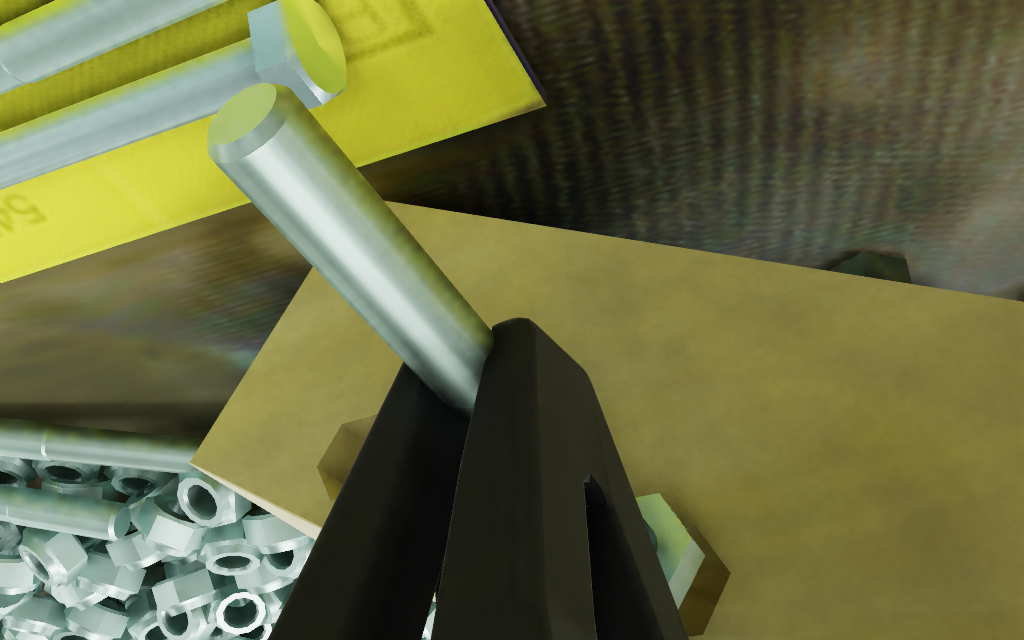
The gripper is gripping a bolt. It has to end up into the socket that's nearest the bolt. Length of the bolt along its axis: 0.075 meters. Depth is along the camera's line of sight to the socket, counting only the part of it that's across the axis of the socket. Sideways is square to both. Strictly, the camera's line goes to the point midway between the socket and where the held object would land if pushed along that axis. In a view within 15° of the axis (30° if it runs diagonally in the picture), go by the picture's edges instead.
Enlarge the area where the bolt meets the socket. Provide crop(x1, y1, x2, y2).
crop(340, 180, 800, 640)
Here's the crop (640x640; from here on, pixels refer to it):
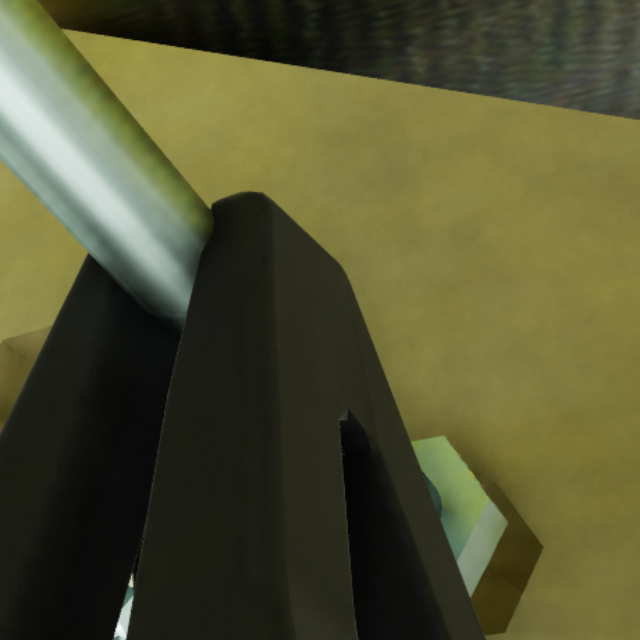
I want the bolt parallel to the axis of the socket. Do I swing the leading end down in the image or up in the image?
Up
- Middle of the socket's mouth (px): (457, 562)
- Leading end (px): (426, 541)
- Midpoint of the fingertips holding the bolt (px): (222, 241)
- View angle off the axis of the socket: 32°
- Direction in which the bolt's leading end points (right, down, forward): [0.46, 0.58, 0.67]
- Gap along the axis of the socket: 5.5 mm
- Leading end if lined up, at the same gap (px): (430, 539)
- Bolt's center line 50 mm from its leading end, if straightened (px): (81, 245)
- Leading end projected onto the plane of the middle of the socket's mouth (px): (453, 564)
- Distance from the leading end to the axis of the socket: 0.4 mm
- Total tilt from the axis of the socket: 4°
